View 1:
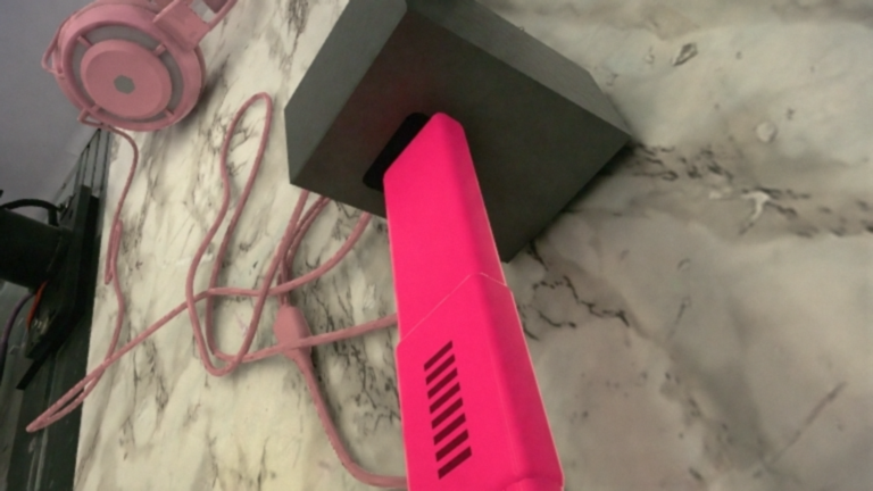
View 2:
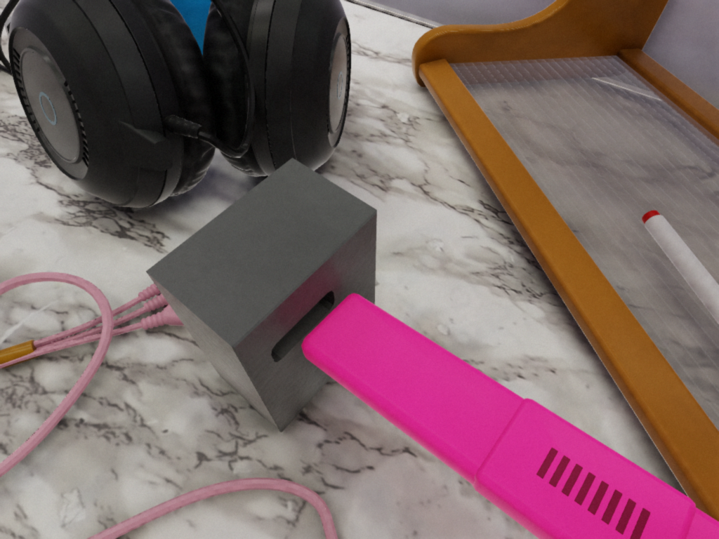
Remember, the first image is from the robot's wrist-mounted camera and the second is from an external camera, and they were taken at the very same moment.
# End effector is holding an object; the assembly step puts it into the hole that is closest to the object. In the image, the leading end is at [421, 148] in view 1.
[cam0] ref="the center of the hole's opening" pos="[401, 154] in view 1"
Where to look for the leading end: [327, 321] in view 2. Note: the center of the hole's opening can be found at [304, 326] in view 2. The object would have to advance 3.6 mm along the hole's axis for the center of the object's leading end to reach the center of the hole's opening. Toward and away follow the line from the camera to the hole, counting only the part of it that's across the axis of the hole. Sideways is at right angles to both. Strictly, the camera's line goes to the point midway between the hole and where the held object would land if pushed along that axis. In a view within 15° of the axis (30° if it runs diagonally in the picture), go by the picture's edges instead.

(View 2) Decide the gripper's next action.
Tilt the object's tail end 2.3° down in the image and 5.6° farther from the camera, pivoting on its leading end. Twist it 3.6° counterclockwise, as seen from its tail end. Move the object 5 mm down in the image and 3 mm closer to the camera. Then push it straight in.
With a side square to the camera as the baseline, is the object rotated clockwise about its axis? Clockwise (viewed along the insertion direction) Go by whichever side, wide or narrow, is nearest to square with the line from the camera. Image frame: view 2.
yes
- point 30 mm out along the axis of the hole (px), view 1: [422, 232]
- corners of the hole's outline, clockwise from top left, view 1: [412, 108], [446, 125], [391, 196], [358, 183]
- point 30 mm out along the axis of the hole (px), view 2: [382, 387]
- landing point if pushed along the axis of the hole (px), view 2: [318, 314]
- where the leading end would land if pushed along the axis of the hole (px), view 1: [418, 140]
